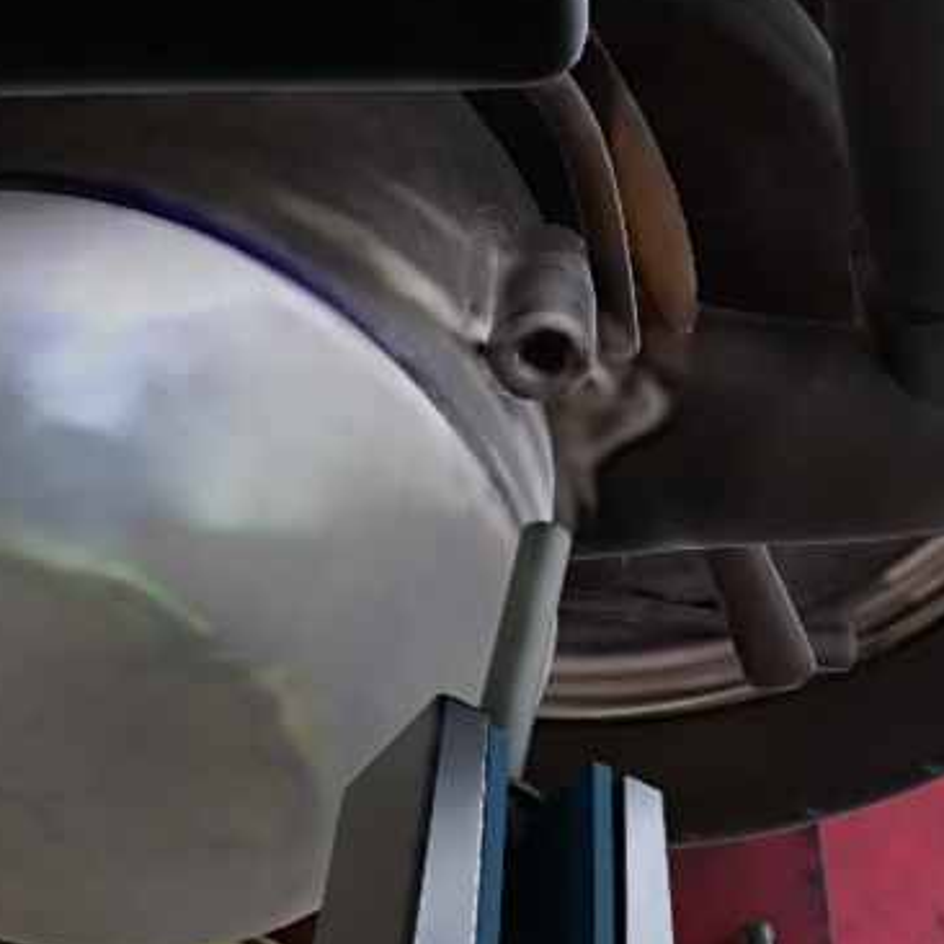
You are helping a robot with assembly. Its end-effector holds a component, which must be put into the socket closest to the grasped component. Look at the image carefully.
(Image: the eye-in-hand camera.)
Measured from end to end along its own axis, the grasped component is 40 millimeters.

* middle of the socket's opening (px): (540, 359)
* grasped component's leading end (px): (546, 533)
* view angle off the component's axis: 54.6°
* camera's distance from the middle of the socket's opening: 18.1 cm
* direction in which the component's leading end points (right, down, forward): [0.22, -0.69, 0.69]
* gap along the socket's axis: 33.3 mm
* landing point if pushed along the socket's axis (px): (555, 375)
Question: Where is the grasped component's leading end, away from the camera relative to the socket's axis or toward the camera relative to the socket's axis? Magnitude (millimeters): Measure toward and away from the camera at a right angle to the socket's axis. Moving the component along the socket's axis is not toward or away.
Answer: away, 2.5 mm
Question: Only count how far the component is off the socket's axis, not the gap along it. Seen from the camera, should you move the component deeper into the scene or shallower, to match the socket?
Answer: Shallower
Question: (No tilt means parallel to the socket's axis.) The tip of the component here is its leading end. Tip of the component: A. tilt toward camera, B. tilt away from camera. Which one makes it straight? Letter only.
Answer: B
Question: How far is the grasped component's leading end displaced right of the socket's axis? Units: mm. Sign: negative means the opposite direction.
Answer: 2.2
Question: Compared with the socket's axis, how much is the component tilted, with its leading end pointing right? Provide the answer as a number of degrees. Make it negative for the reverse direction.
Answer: 7.1
